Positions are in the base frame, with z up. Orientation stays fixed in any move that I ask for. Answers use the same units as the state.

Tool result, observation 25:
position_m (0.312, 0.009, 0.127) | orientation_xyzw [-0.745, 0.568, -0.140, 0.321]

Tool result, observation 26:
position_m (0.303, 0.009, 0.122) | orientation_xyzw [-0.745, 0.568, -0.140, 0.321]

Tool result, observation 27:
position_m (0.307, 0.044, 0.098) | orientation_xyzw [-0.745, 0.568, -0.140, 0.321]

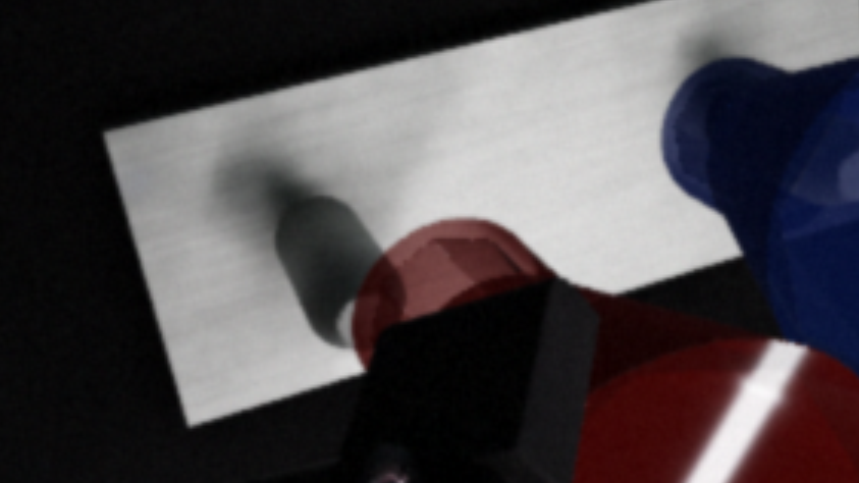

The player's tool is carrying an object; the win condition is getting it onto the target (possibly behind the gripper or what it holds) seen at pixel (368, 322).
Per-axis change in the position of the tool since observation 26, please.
(0.004, 0.035, -0.024)

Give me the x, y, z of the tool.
(0.307, 0.044, 0.098)

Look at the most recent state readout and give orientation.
[-0.745, 0.568, -0.140, 0.321]
